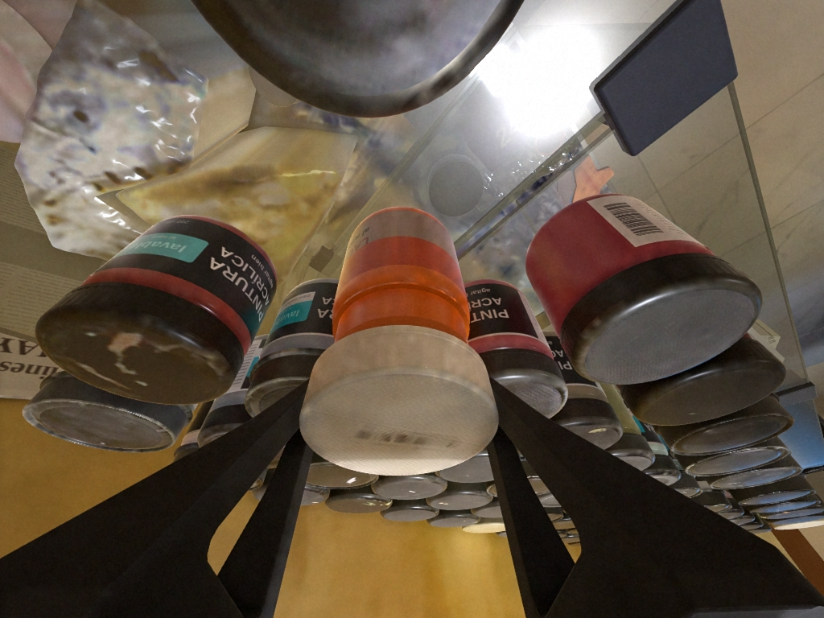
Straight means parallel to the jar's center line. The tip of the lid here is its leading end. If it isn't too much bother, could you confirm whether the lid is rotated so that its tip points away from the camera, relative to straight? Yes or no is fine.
Yes
